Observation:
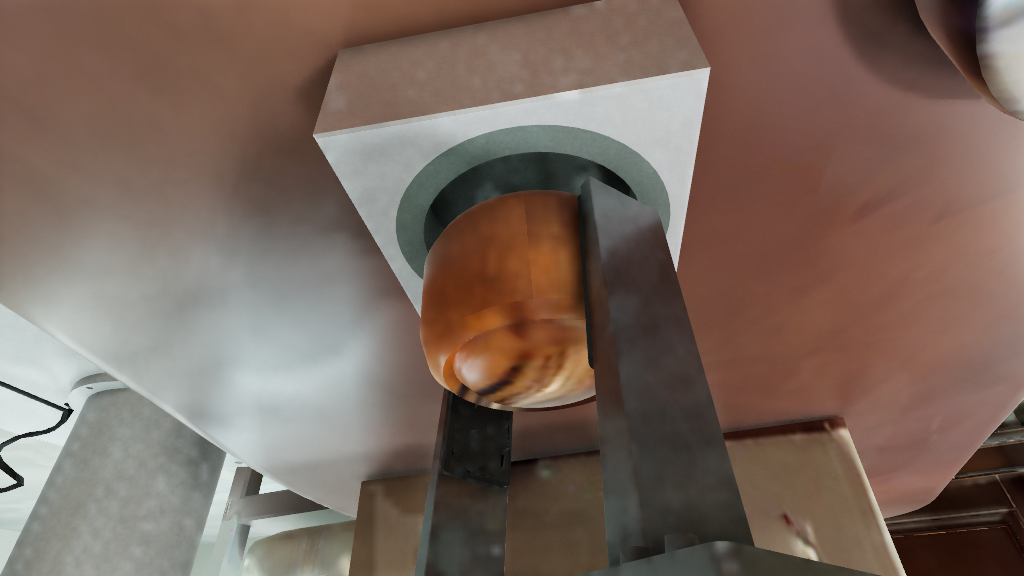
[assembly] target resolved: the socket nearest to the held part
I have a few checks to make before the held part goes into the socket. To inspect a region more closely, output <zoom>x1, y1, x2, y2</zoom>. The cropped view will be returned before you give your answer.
<zoom>300, 20, 730, 450</zoom>
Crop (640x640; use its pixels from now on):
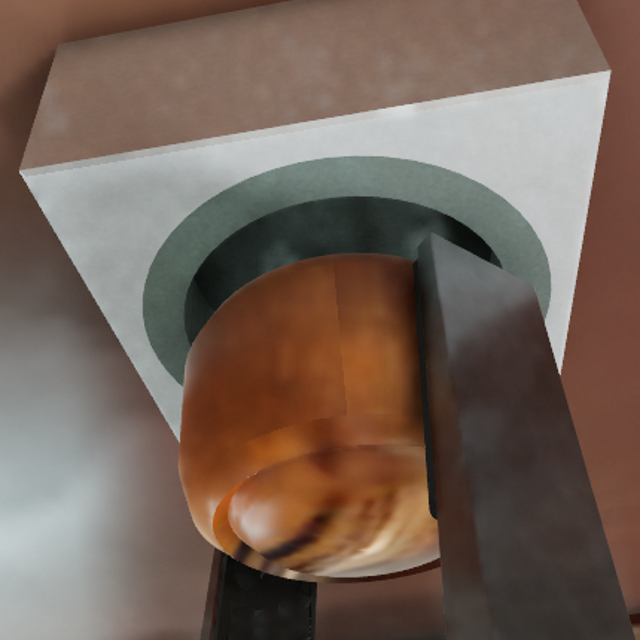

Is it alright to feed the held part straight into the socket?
No. Shift the held part 0.7 mm right and 5.3 mm towards the camera. Then guide it straight in.

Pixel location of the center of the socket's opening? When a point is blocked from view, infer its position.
(346, 325)

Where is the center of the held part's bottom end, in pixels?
(345, 361)

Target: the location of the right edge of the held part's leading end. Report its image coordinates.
(495, 348)

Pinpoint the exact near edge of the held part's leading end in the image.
(336, 250)

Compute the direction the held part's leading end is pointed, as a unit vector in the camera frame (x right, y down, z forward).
[-0.05, -0.80, 0.59]

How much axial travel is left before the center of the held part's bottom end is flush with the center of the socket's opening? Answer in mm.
5.6 mm

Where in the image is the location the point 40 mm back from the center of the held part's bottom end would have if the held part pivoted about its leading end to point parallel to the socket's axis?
(359, 531)

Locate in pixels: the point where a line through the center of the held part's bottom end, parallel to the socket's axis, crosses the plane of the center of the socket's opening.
(344, 342)
